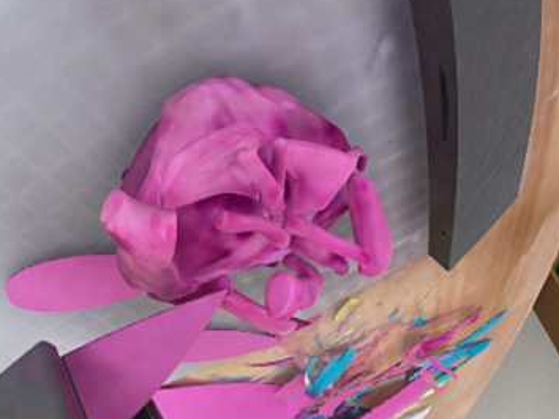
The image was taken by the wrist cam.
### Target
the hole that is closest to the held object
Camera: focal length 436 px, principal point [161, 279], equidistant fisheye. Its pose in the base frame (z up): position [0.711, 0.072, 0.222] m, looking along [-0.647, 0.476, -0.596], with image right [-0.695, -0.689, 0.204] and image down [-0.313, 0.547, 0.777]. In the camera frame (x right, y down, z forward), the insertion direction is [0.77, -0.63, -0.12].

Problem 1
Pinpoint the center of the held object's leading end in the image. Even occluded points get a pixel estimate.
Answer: [228, 288]
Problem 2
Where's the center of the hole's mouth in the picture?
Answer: [444, 103]
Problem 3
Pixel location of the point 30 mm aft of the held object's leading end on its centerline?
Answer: [108, 382]
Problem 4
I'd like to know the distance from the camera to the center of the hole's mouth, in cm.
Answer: 10.8 cm
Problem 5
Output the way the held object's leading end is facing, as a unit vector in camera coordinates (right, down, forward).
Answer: [0.77, -0.63, -0.14]
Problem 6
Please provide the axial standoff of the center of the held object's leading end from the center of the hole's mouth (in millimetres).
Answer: 65.2 mm
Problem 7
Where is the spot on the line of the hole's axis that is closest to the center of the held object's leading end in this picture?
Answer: [229, 289]
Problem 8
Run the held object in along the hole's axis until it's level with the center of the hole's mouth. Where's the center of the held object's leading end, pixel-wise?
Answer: [453, 93]
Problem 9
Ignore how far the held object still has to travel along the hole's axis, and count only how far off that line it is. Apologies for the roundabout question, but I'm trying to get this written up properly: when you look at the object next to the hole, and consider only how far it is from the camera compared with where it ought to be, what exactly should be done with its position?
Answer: Move it farther from the camera
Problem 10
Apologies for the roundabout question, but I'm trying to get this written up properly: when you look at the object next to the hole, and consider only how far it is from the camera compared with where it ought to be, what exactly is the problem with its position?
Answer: It's too close to the camera
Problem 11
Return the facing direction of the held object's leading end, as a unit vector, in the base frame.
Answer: [-0.25, -0.94, -0.25]
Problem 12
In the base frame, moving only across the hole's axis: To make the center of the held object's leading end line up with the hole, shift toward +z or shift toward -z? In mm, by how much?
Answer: -z, 2.5 mm
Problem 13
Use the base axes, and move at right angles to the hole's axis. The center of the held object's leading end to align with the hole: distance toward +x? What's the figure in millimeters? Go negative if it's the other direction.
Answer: -4.1
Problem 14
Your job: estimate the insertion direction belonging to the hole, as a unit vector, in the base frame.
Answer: [-0.26, -0.93, -0.26]
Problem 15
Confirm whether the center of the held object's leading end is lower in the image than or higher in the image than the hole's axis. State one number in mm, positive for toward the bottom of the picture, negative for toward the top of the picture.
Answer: -0.3
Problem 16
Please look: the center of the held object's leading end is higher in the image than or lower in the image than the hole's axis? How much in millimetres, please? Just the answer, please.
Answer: Higher, 0.3 mm
